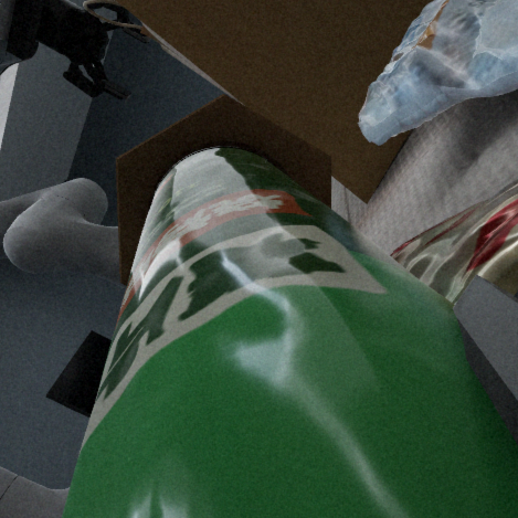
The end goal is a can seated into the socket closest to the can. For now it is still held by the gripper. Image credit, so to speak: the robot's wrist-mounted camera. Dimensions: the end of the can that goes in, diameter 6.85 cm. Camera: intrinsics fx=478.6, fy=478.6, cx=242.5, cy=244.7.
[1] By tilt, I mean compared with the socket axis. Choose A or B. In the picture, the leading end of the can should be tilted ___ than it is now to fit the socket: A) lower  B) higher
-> A
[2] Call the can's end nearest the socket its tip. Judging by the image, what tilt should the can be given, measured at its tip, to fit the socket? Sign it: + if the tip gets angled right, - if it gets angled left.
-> 4°
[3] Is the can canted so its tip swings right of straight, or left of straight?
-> Left
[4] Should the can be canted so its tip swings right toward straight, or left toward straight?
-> Right
